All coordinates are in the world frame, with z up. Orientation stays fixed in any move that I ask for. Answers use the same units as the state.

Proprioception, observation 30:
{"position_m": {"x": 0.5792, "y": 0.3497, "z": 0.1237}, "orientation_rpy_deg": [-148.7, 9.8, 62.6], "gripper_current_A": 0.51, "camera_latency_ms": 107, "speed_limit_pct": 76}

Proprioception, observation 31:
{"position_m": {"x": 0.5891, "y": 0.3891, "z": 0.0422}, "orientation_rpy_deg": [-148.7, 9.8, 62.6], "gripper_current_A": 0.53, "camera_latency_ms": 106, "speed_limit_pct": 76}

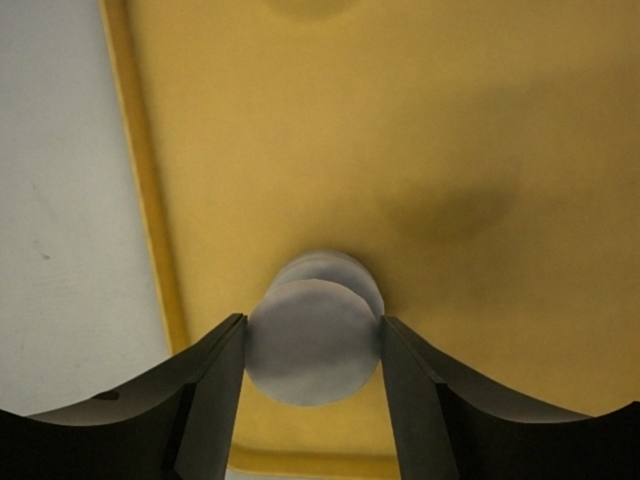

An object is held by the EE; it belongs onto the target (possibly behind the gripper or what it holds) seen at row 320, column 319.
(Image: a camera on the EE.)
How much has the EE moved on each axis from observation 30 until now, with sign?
{"x": 0.0099, "y": 0.0394, "z": -0.0815}
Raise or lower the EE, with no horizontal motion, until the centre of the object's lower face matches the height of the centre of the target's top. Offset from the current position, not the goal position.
{"x": 0.0000, "y": 0.0000, "z": -0.0200}
